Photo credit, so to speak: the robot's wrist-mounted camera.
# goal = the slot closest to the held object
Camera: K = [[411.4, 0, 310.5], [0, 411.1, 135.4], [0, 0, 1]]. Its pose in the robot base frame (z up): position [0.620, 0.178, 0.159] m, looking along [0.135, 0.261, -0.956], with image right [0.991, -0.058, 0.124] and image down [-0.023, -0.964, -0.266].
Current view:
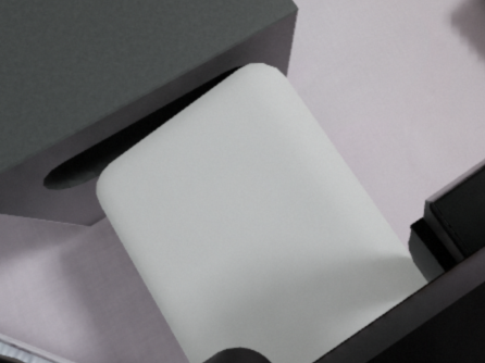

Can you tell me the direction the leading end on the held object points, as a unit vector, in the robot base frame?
[-0.51, 0.86, -0.01]

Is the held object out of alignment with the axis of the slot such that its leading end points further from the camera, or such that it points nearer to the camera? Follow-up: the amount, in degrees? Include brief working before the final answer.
If it were straight, the held object would be seen about 69° from end-on
It's seen about 69° from end-on
Its tail end leans 69 - 69 = 0°
=> 0 degrees

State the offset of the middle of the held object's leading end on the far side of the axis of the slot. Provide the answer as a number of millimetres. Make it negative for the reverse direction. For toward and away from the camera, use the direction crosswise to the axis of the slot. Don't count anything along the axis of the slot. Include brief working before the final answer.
Leading end at (178, 116), slot at (158, 126)
Gap along the axis ≈ 2.9 mm
Pushed straight in, it lands at (174, 109)
Its miss has a component of 7.1 px nearer to the camera
Scale that way ≈ 1.16 px/mm
Offset = 7.1 / 1.16 = 6.1 mm
=> -6.1

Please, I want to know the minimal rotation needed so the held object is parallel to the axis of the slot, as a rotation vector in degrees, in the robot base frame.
[1, 0, 1]

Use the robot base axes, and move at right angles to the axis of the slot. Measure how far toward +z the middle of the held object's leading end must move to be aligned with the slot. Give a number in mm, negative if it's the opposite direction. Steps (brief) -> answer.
Move to the right ≈ -7.0 mm, along [0.85, 0.52, -0.01]
Move further from the camera ≈ 6.2 mm, along [-0.01, -0.01, -1.00]
z: -7.0 × -0.01 + 6.2 × -1.0 = -6.1 mm
=> -6.1

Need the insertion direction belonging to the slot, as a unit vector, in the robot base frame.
[-0.52, 0.85, 0.00]

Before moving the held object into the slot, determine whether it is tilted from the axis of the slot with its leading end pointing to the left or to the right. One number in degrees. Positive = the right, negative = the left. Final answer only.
1

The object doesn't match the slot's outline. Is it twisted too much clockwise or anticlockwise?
anticlockwise

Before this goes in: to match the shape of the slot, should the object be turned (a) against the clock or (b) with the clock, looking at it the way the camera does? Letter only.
b

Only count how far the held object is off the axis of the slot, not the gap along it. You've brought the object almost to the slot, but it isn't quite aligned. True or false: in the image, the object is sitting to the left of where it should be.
False

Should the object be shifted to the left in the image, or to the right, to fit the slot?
It should be shifted to the left.
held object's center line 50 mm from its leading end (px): (264, 252)
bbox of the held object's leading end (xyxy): [95, 57, 257, 169]
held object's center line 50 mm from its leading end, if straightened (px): (265, 251)
